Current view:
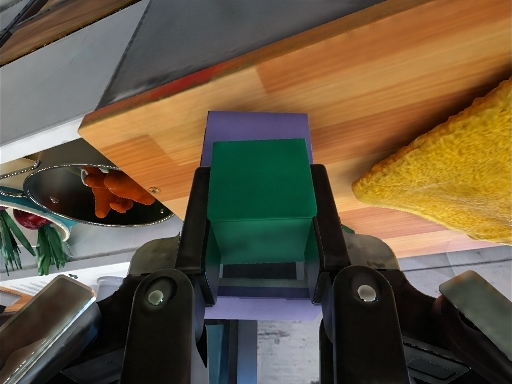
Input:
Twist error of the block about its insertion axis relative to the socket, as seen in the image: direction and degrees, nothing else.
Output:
counterclockwise 2°
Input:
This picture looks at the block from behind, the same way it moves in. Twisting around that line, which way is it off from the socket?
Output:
Counterclockwise.
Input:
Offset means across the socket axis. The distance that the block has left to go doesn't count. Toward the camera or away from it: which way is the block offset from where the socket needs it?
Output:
Away
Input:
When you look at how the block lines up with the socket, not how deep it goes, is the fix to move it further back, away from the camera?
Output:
No
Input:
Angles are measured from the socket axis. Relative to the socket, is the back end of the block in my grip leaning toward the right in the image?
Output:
No
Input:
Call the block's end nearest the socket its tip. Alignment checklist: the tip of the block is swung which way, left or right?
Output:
right
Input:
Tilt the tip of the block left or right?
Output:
Left
